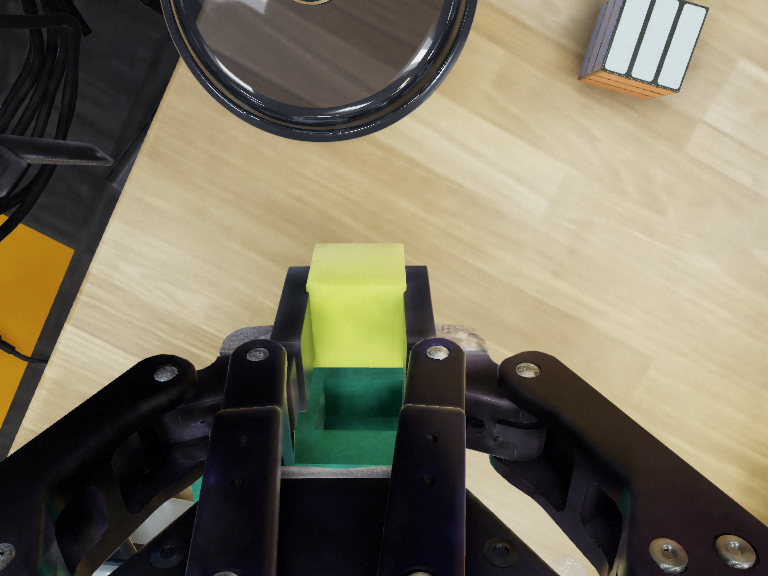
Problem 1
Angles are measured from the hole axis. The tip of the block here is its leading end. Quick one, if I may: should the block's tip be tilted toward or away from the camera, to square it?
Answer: Toward
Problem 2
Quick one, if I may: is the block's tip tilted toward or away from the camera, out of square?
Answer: Away
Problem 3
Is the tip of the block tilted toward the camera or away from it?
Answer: away
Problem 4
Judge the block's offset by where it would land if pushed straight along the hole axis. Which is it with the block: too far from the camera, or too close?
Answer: Too close to the camera, 5.0 mm.
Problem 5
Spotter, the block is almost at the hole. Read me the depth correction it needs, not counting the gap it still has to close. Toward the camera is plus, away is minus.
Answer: -5.0 mm
